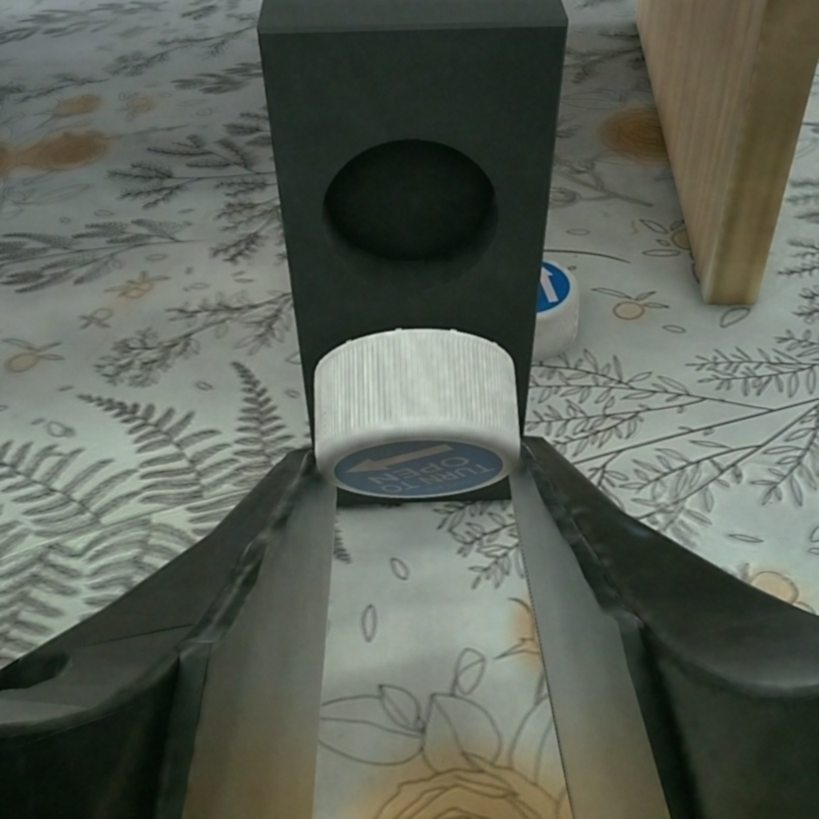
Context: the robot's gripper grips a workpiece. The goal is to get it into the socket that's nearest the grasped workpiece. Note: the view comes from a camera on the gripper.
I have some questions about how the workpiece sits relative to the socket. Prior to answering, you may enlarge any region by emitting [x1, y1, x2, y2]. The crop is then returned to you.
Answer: [170, 60, 650, 540]
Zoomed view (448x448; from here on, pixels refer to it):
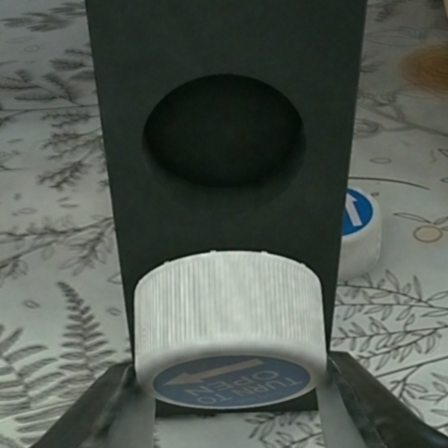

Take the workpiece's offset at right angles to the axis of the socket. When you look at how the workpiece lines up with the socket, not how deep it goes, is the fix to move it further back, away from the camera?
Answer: No

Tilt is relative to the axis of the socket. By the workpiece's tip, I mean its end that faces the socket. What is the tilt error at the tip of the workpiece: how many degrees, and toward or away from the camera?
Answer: 22° toward the camera

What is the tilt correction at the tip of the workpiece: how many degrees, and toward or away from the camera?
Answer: 22° away from the camera

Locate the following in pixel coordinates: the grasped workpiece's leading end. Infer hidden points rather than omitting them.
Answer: [227, 292]

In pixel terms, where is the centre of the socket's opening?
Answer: [223, 149]

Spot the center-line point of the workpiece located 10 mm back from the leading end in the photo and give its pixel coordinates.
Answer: [230, 349]

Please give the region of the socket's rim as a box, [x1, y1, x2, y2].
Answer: [141, 73, 306, 215]

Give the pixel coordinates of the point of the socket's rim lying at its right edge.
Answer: [306, 145]

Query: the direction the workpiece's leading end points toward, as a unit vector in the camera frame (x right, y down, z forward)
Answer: [-0.04, -0.92, 0.38]

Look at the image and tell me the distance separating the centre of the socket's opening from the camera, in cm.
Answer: 16.8 cm

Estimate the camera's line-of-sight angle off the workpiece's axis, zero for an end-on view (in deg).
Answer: 65°

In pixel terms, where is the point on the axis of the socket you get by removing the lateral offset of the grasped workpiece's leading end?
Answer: [230, 279]

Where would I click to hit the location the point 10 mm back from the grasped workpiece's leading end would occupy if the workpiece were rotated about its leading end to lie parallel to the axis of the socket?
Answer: [229, 336]

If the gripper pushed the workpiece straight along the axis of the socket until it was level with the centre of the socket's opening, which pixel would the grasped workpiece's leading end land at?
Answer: [221, 161]
